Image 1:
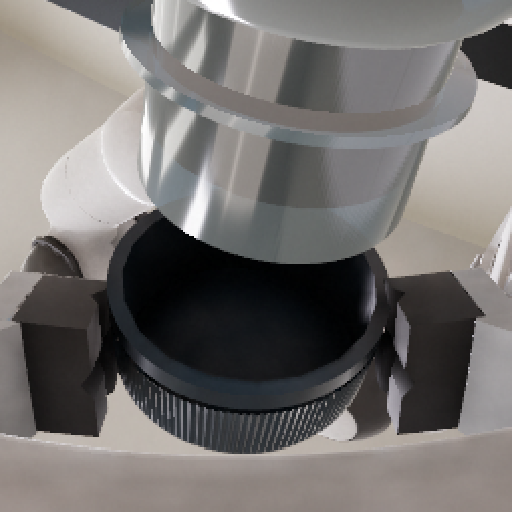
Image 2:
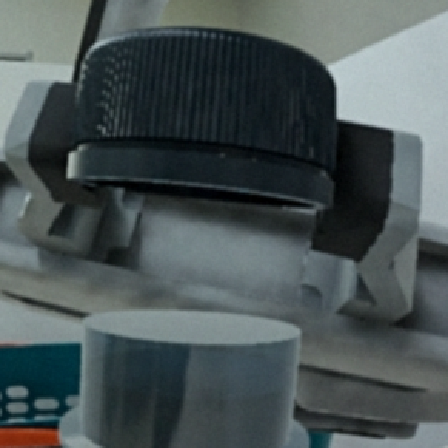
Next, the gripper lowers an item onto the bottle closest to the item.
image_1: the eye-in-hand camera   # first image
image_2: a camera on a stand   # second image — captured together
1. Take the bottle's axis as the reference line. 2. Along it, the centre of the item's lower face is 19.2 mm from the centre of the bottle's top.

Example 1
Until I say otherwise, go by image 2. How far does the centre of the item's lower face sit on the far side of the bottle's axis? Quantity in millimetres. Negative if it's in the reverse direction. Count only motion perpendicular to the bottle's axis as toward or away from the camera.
-1
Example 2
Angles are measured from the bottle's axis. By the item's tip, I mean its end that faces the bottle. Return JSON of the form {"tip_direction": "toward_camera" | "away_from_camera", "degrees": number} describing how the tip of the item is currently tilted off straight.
{"tip_direction": "away_from_camera", "degrees": 3.7}
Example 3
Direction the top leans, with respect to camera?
Toward the camera.
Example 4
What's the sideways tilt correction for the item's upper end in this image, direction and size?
Left, 4.3°
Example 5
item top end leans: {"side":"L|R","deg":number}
{"side":"R","deg":4.3}
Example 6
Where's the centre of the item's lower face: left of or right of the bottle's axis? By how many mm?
0 mm
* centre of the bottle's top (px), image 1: (273, 170)
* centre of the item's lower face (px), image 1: (250, 277)
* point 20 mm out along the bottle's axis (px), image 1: (247, 283)
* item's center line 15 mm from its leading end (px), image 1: (242, 339)
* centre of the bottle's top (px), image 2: (192, 323)
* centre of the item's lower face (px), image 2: (199, 194)
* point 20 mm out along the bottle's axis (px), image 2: (197, 189)
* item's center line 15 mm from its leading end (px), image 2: (208, 95)
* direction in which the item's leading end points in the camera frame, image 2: [-0.10, 0.99, 0.11]
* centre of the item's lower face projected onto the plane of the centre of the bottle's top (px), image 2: (193, 324)
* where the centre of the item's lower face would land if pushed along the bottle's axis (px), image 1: (276, 167)
